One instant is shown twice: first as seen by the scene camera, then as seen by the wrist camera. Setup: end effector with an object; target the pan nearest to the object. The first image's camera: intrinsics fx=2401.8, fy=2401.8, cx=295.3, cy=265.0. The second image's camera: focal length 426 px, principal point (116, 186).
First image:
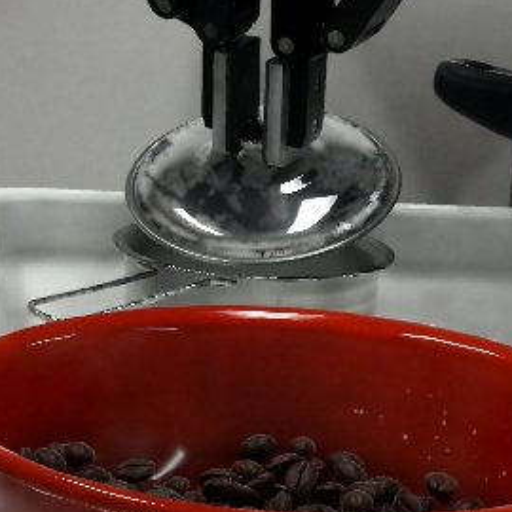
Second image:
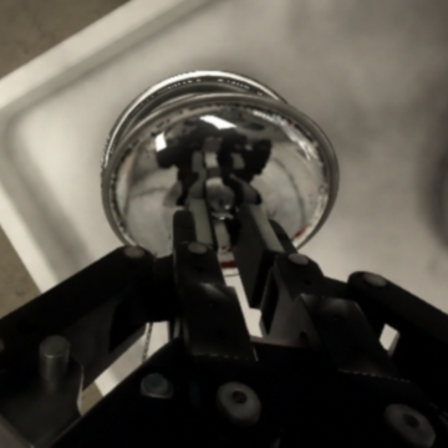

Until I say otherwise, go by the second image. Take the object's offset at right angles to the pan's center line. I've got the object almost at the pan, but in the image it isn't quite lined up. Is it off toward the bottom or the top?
bottom
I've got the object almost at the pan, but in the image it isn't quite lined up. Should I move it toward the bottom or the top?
top
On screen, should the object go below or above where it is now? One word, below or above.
above
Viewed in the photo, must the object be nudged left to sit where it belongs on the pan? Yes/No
Yes
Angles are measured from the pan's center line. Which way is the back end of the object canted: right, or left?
It's canted right.
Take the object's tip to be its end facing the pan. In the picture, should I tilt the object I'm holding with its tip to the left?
No
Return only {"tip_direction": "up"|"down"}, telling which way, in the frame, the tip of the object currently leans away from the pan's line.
{"tip_direction": "up"}
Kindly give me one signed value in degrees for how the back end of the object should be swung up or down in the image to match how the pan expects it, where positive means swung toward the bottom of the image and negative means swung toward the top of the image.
-24°
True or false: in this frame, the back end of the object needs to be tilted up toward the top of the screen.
True
